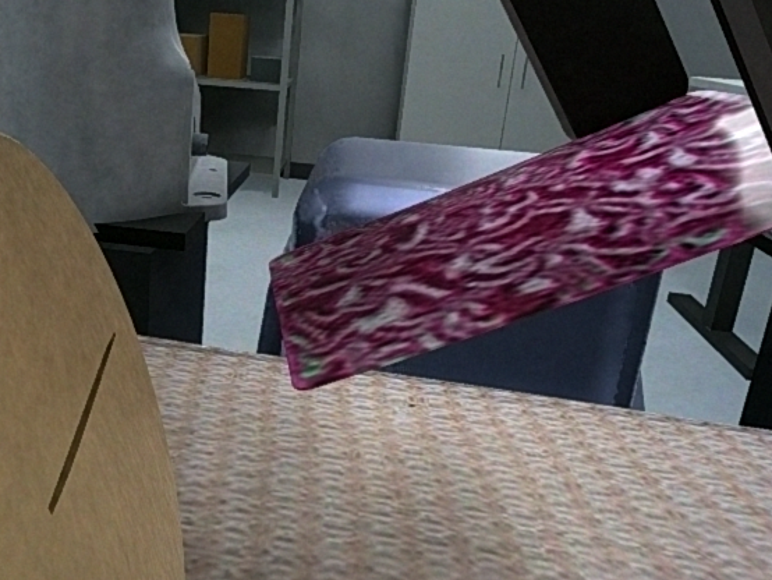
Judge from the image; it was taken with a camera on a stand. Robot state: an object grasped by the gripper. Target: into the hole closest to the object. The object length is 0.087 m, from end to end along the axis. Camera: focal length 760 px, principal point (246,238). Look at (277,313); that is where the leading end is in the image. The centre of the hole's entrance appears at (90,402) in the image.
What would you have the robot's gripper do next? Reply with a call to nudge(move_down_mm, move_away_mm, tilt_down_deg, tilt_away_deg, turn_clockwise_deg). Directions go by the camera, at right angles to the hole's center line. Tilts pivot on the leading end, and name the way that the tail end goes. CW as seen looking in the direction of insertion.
nudge(4.6, -0.1, 3, 1, 0)
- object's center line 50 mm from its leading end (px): (580,198)
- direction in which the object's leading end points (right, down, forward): [-0.93, 0.36, 0.07]
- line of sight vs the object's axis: 86°
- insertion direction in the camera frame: [-0.95, 0.31, 0.06]
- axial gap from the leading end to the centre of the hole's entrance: 33.1 mm
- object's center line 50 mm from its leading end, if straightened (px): (584,215)
